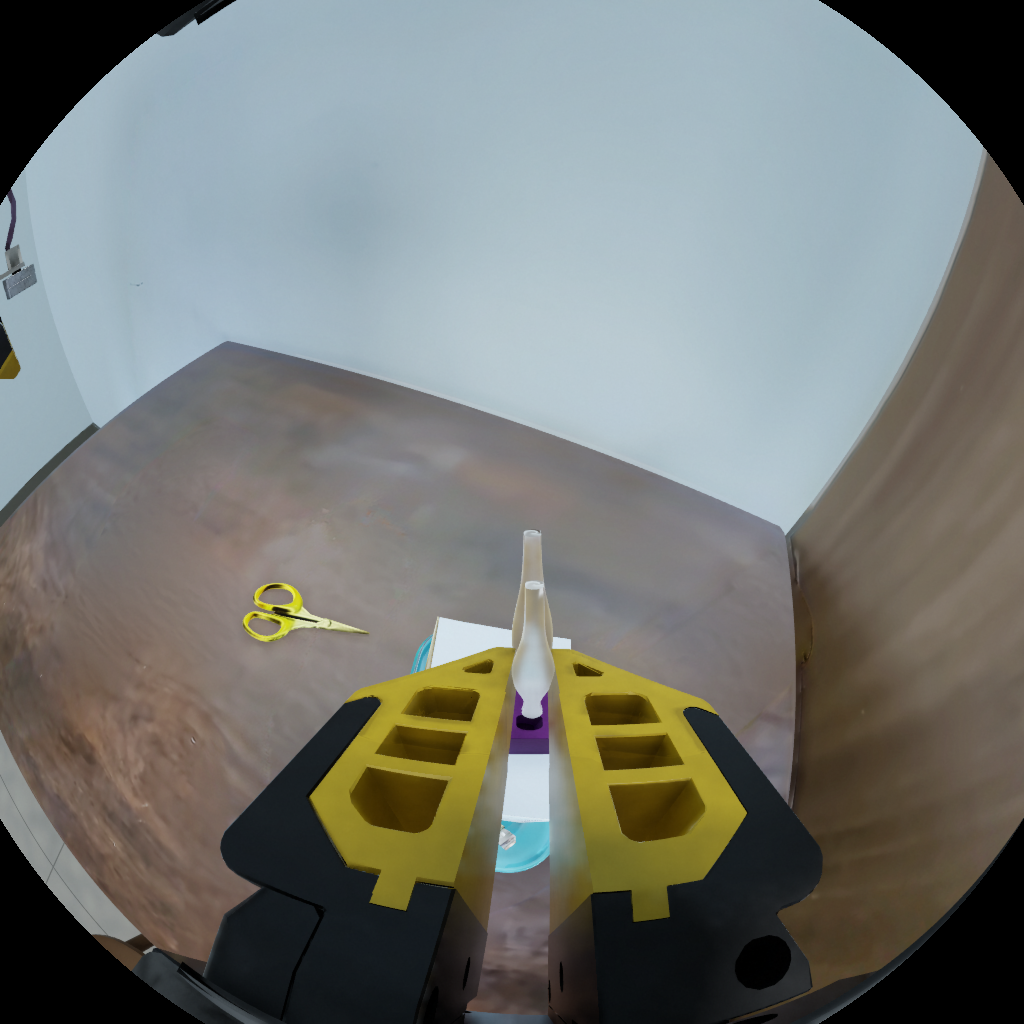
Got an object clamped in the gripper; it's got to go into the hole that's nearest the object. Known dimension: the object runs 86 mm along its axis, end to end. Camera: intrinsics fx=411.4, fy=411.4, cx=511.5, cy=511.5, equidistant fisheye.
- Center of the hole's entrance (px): [529, 722]
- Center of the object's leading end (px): [532, 714]
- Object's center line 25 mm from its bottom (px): [532, 692]
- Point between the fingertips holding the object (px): [533, 664]
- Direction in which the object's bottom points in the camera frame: [0.04, 0.67, 0.74]
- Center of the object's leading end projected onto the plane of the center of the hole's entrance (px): [522, 726]
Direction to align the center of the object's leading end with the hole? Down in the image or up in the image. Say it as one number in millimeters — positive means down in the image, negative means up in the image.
-1.7
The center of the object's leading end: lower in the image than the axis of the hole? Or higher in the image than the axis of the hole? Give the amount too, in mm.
1.7 mm lower
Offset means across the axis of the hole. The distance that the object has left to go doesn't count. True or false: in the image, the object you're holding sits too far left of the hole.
True
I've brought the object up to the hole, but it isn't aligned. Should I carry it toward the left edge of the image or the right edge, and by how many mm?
The right edge, 2.4 mm
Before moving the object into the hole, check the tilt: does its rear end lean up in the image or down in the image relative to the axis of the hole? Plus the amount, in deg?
0.6 degrees down
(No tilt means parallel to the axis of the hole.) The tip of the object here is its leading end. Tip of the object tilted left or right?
Right
